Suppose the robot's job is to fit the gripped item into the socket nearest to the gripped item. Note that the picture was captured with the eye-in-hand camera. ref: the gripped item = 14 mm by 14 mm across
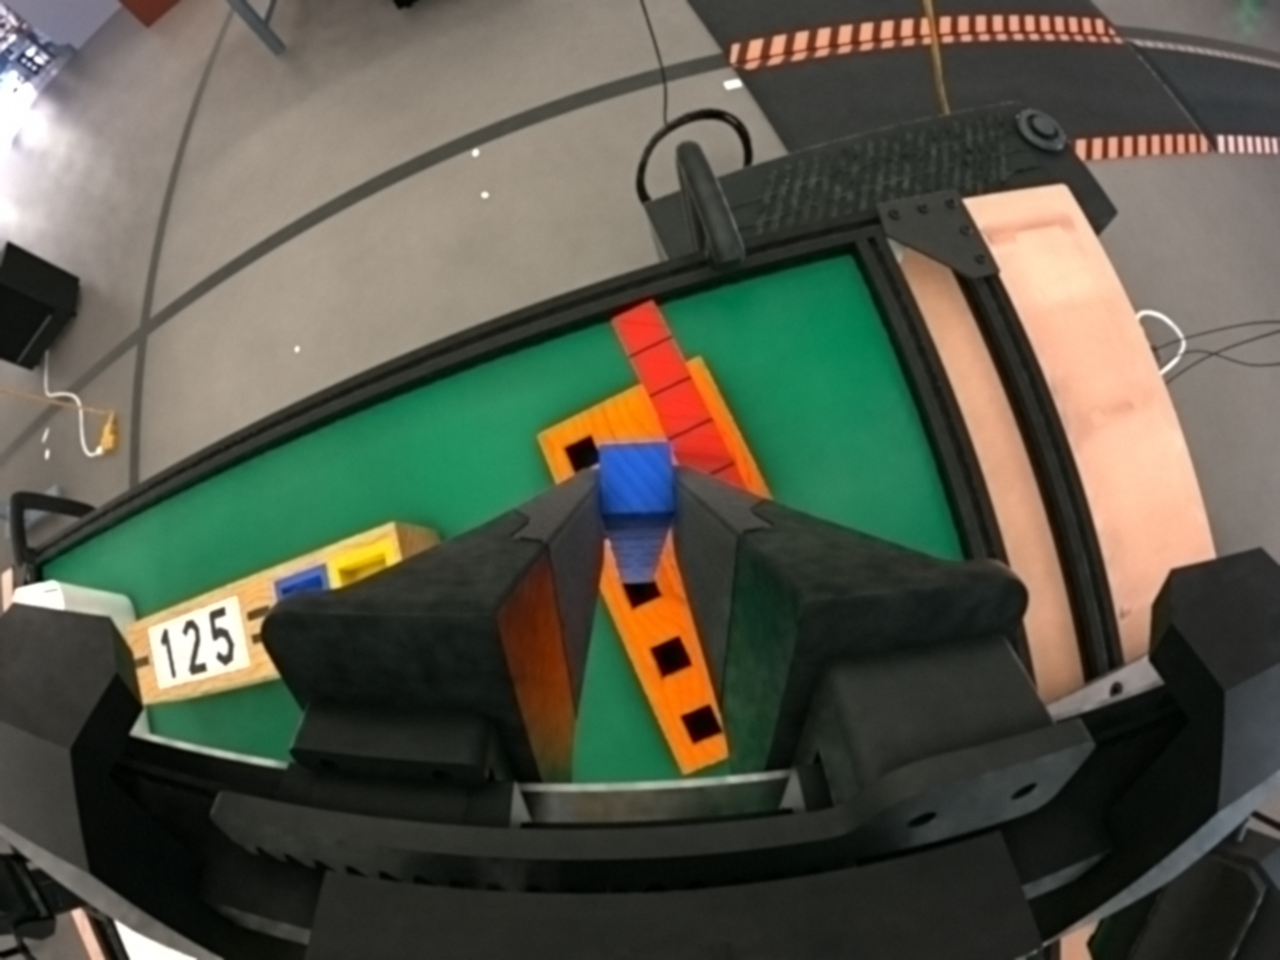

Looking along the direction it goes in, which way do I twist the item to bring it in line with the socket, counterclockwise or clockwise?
Twist it 20.7° counterclockwise.
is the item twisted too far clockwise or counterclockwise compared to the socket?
clockwise
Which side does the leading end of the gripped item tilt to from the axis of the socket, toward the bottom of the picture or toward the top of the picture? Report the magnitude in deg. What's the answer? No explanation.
Down, 5.3 deg
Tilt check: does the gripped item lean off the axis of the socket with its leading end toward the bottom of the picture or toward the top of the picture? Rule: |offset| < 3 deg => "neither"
Down
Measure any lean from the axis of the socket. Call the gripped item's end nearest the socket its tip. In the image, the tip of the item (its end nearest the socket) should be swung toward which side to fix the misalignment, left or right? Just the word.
right
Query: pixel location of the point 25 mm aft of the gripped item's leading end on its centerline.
(636, 558)
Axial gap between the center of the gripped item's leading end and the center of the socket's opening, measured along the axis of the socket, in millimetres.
Can't tell exactly when looking along the axis: probably 8 to 38 mm. A side view would help.
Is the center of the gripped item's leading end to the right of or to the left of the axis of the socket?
Right
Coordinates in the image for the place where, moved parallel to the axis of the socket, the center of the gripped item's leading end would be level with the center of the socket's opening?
(648, 567)
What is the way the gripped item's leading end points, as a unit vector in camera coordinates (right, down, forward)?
[-0.01, 0.26, 0.96]
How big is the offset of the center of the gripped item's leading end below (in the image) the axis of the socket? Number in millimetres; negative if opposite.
-9
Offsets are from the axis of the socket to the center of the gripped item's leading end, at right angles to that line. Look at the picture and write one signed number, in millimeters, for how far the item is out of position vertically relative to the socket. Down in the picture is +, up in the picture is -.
-9 mm
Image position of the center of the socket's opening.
(640, 587)
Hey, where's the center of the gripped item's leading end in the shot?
(636, 566)
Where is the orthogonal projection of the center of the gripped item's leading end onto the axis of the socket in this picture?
(627, 588)
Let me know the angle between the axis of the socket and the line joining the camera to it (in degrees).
9.9 deg
